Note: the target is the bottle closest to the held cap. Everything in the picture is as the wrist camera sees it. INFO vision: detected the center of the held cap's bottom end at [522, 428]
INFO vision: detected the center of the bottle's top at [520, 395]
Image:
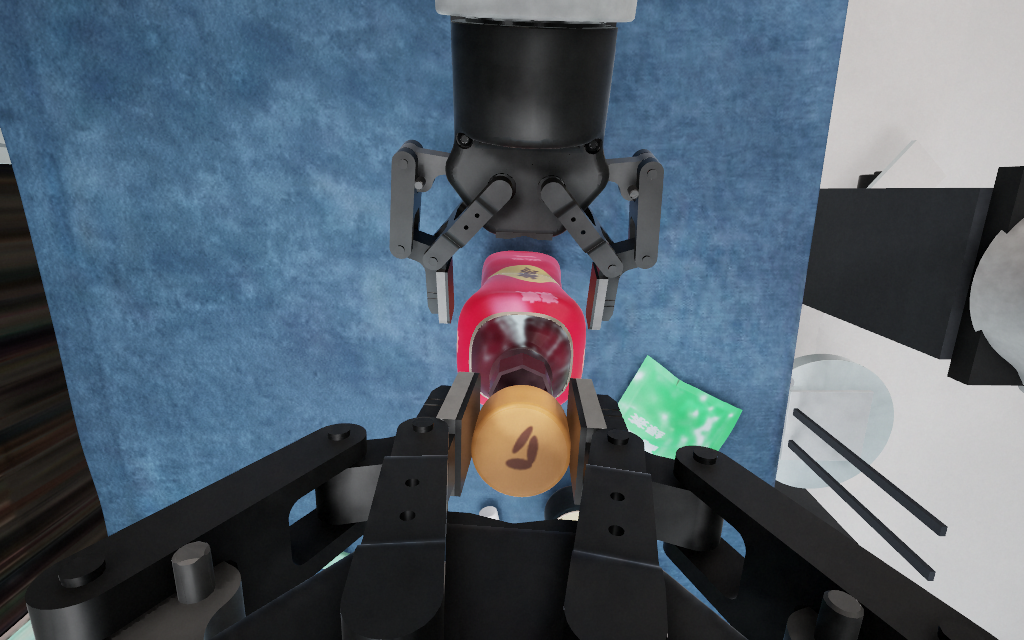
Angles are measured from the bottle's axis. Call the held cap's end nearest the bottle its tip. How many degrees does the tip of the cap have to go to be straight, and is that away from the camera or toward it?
6°, toward the camera

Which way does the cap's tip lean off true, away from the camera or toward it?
Away

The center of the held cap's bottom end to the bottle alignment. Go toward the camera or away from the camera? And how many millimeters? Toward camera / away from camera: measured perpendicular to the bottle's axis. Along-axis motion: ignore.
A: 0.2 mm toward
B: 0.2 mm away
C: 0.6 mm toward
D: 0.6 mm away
D

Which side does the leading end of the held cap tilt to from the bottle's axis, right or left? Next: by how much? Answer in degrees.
1° right
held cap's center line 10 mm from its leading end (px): [521, 441]
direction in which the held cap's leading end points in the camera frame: [0.04, -0.16, 0.99]
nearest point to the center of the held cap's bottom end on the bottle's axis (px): [521, 430]
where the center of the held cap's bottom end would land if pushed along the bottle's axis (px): [521, 393]
